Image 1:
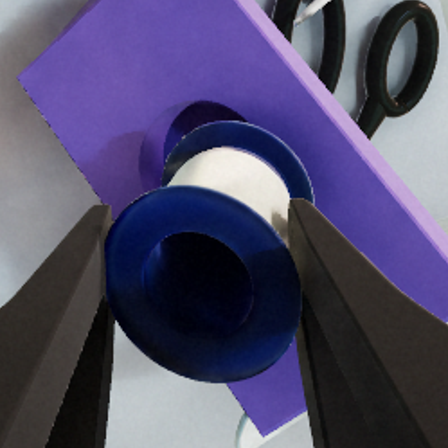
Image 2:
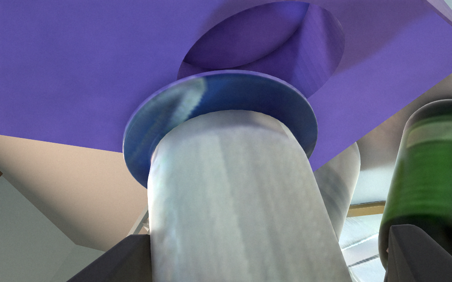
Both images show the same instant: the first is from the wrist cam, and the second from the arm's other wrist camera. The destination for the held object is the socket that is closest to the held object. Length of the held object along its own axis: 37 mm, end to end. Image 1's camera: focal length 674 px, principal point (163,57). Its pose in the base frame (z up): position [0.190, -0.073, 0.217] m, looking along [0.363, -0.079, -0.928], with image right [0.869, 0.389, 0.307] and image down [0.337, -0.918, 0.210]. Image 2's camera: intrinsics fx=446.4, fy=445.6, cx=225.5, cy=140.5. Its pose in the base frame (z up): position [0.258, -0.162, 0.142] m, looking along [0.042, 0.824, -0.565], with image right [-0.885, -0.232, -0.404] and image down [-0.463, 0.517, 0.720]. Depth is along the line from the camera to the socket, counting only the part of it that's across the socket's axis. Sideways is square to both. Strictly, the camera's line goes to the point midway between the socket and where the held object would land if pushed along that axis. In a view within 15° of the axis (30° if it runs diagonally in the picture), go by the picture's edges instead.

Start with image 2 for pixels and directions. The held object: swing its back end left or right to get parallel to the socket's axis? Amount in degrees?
5° right
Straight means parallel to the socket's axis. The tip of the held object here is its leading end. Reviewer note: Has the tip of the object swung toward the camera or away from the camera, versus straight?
The tip has swung 10° away from the camera.
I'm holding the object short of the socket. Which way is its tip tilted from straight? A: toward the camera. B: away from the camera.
B
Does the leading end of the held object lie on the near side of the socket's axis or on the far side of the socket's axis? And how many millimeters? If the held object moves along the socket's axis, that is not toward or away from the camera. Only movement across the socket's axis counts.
3.5 mm to the near side
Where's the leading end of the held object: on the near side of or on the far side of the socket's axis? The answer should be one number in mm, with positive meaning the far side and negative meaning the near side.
-3.5
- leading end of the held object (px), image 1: (236,196)
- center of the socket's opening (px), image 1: (202,170)
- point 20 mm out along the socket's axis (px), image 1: (170,185)
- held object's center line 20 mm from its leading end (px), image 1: (216,237)
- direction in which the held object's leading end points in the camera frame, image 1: [0.27, -0.16, 0.95]
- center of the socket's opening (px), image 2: (263,71)
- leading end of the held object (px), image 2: (222,143)
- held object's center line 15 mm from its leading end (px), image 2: (240,225)
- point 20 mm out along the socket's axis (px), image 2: (306,166)
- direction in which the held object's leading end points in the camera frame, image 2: [-0.17, -0.75, 0.64]
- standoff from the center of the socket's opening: 12.6 mm
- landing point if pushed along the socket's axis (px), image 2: (201,84)
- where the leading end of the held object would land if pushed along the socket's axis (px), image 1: (251,185)
